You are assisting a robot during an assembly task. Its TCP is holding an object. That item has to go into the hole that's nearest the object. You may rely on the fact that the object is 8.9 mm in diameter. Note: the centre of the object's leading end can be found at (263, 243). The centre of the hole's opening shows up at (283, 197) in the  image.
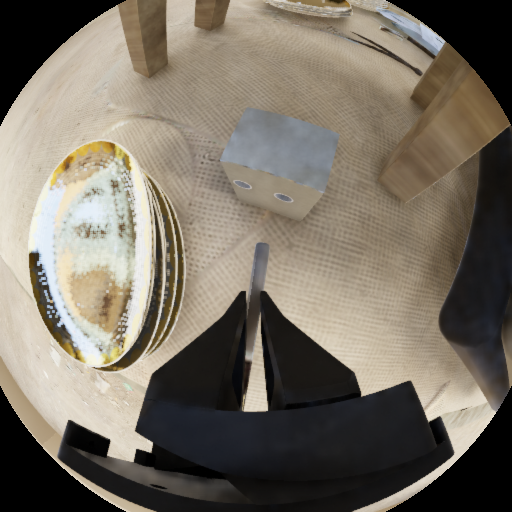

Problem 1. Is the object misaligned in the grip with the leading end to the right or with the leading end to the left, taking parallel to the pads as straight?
right
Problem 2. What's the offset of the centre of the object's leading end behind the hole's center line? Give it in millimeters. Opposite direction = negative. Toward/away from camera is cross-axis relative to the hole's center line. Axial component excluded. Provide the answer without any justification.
-7
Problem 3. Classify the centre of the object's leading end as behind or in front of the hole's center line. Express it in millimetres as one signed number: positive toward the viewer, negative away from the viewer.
7
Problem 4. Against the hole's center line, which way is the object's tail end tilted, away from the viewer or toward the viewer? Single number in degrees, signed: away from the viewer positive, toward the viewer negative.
-6
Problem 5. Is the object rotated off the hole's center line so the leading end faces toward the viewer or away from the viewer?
away
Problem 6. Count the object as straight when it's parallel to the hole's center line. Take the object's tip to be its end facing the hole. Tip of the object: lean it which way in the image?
Right
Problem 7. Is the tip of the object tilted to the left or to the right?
The tip is tilted to the left.
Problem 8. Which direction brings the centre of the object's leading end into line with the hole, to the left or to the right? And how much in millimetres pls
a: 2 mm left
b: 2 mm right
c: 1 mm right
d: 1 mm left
b
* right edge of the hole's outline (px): (291, 200)
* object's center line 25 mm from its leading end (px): (257, 283)
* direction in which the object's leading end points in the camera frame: [0.15, -0.98, 0.11]
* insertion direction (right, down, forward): [0.34, -0.94, 0.00]
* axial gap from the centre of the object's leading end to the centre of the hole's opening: 34 mm
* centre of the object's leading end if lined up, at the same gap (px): (266, 245)
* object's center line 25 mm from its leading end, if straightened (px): (249, 281)
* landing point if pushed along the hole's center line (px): (281, 193)
